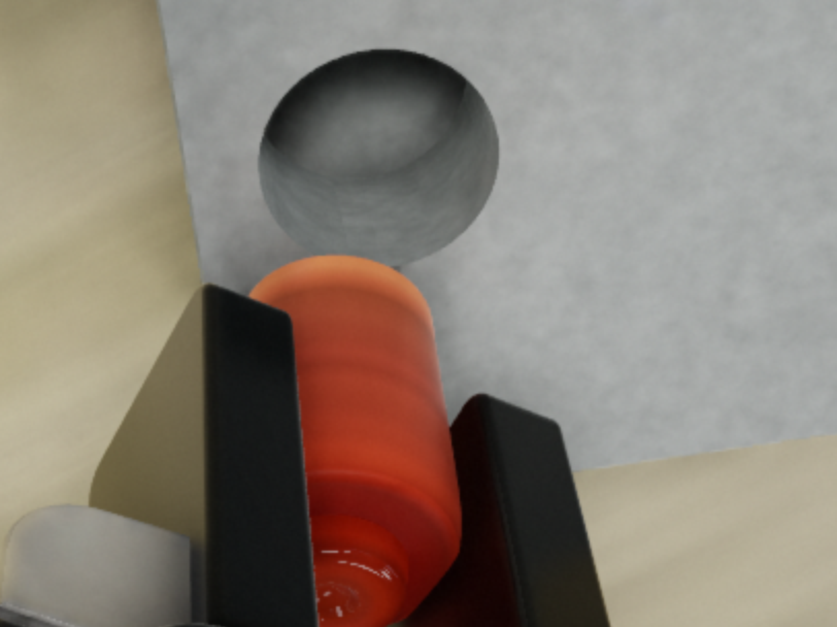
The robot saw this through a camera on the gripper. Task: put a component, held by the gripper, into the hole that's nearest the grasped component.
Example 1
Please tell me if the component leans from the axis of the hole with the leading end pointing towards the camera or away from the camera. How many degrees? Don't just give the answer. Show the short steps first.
If it were straight, the component would be seen about 31° from end-on
It's seen about 44° from end-on
Its rear end leans 44 - 31 = 13° away from the camera, so its leading end points towards the camera
Final answer: 13° towards

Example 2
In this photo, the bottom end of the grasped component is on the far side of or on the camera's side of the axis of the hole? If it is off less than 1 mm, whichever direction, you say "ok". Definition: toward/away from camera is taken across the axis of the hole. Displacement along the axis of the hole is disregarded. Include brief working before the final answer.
Leading end at (336, 324), hole at (379, 161)
Gap along the axis ≈ 2.2 mm
Pushed straight in, it lands at (333, 310)
Its miss has a component of 135.2 px away from the camera
Scale that way ≈ 10.89 px/mm
Offset = 135.2 / 10.89 = 12.4 mm
Final answer: Far side

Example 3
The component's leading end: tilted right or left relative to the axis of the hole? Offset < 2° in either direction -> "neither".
Right
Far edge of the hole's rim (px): (401, 265)
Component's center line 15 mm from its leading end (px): (333, 462)
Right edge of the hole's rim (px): (498, 135)
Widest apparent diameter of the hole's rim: 243 px
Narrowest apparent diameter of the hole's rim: 216 px
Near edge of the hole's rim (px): (355, 52)
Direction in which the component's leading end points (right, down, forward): [0.02, -0.65, 0.76]
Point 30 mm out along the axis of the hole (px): (432, 359)
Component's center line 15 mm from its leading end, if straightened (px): (355, 426)
